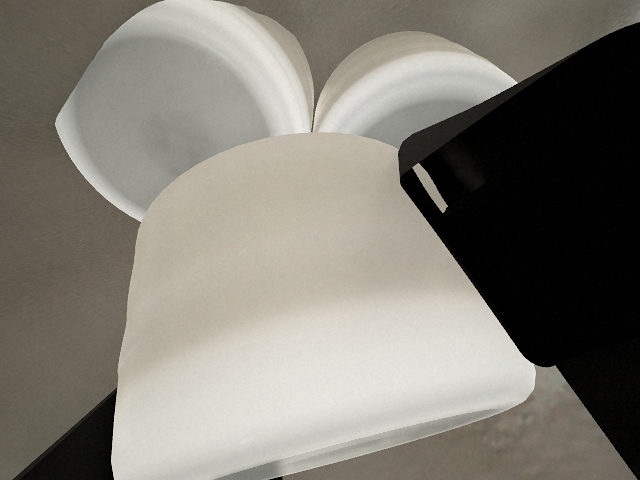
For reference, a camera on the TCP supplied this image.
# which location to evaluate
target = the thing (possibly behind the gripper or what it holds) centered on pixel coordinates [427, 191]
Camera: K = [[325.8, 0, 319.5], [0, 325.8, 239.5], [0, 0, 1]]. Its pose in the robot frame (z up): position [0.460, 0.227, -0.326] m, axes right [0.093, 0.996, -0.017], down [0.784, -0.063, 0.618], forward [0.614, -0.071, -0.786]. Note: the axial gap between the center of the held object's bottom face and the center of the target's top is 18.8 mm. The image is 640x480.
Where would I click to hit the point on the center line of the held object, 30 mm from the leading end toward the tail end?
(338,438)
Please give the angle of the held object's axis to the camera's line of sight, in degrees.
56.5°
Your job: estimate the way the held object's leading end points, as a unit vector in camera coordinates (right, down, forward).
[-0.21, -0.79, 0.58]
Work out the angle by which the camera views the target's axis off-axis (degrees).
33.8°
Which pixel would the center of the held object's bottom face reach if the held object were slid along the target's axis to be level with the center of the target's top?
(304,203)
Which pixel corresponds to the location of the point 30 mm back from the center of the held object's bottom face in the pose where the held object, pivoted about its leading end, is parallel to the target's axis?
(281,427)
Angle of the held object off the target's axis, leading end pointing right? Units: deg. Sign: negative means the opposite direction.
-9.3
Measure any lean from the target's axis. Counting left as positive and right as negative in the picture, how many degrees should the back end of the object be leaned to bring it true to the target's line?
9.3°
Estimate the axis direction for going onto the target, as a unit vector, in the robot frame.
[0.00, 0.00, -1.00]
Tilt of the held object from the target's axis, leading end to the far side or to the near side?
Near side
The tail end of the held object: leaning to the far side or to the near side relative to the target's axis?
Far side
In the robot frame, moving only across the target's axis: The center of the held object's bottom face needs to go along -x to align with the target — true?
Yes
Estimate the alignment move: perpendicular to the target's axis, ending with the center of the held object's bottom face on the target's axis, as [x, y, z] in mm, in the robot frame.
[-0.8, 27.9, 0.0]
